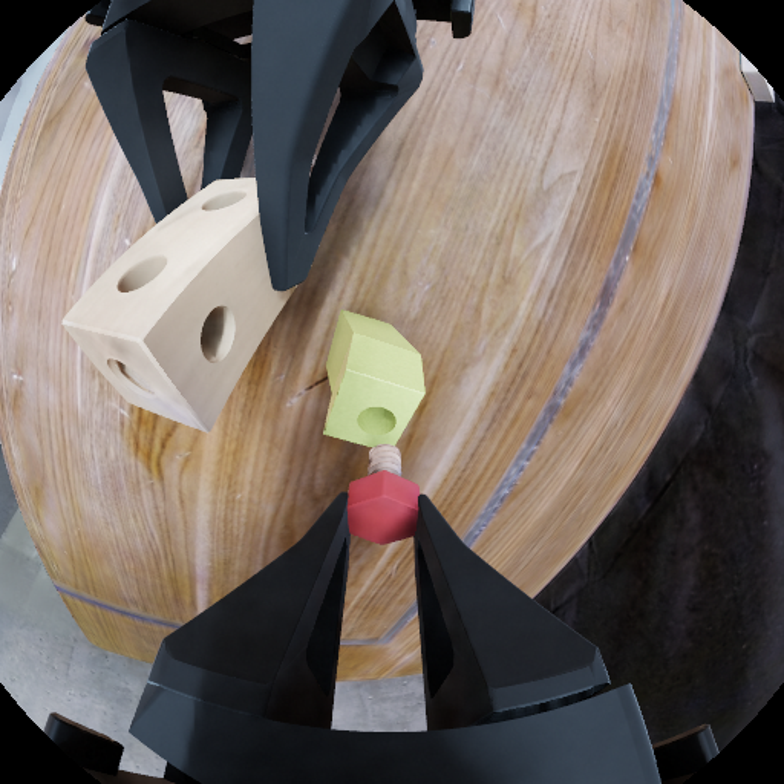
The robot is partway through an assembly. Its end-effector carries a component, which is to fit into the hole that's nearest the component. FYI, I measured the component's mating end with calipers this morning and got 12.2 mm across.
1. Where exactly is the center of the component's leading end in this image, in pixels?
(385, 454)
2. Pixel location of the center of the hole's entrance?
(376, 421)
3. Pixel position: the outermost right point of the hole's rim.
(396, 422)
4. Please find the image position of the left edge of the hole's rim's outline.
(357, 420)
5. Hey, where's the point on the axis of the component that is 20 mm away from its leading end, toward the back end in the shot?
(383, 492)
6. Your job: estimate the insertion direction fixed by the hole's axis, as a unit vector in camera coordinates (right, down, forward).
[0.01, -0.62, 0.78]
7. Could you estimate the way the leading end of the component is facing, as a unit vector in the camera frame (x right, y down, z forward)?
[0.00, -0.51, 0.86]
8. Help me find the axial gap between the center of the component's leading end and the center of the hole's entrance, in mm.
19
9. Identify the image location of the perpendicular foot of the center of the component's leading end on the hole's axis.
(374, 454)
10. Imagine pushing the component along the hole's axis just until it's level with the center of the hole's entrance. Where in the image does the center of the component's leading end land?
(386, 421)
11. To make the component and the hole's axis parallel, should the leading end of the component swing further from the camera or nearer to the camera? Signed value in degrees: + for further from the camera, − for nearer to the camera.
-8
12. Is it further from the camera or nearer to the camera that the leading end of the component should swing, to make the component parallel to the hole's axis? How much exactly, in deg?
8° nearer
